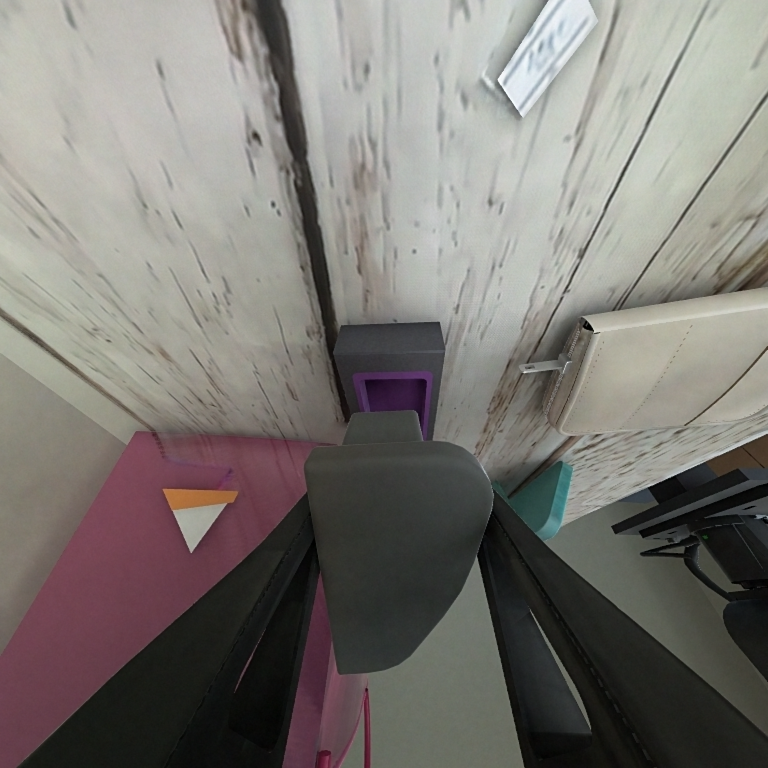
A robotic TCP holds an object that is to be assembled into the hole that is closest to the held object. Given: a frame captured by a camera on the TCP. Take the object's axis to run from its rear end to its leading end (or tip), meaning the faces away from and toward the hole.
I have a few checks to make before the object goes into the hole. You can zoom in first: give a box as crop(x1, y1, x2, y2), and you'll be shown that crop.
crop(200, 290, 520, 610)
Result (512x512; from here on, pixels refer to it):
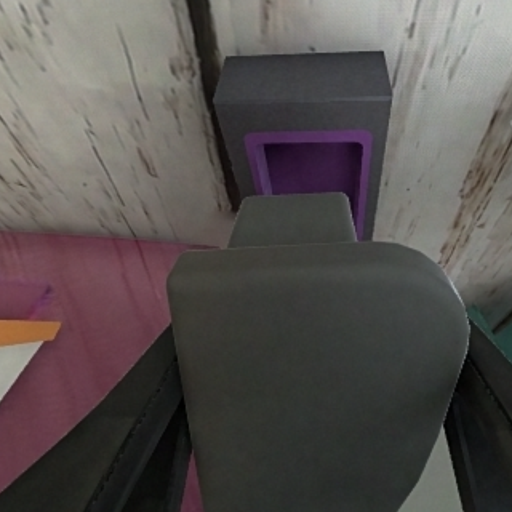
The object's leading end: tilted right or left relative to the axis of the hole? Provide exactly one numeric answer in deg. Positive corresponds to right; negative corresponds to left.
-1
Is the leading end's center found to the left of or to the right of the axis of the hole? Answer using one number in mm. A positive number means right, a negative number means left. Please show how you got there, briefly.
Leading end at (300, 279), hole at (311, 204)
Gap along the axis ≈ 32.7 mm
Pushed straight in, it lands at (303, 204)
Its miss has a component of 8.3 px left
Scale that way ≈ 2.41 px/mm
Offset = 8.3 / 2.41 = 3.4 mm
Answer: -3.4
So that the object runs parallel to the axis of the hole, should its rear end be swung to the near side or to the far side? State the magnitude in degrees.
far side, 26°
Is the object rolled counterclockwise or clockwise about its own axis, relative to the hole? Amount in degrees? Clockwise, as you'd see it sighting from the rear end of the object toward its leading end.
counterclockwise, 1°
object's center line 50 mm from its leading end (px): (296, 416)
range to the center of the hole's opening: 16.4 cm
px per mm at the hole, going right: 2.4
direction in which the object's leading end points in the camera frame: [0.03, -0.35, 0.94]
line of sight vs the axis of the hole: 55°
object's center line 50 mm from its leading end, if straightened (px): (294, 455)
